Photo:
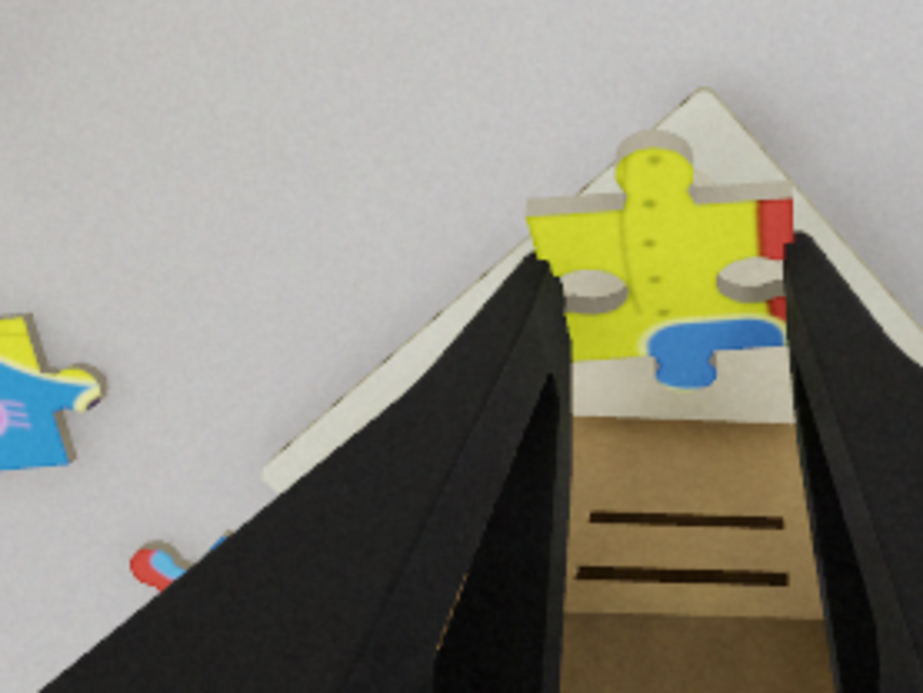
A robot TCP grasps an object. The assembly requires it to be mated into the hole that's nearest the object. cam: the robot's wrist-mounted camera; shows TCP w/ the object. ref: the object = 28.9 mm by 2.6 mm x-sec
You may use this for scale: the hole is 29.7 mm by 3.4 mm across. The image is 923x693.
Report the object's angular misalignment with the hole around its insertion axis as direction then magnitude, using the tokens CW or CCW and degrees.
CCW 3.1
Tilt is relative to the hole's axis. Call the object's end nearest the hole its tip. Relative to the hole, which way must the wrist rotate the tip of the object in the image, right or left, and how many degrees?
Left, 5.9 degrees
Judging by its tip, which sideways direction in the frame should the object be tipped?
Left
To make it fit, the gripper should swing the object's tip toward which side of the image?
Left
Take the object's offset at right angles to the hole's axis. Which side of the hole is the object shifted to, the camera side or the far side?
The far side, 3.8 mm.
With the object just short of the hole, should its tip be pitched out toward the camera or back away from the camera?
Out toward the camera
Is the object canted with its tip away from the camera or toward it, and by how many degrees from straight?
Tip away from the camera, 33.5°
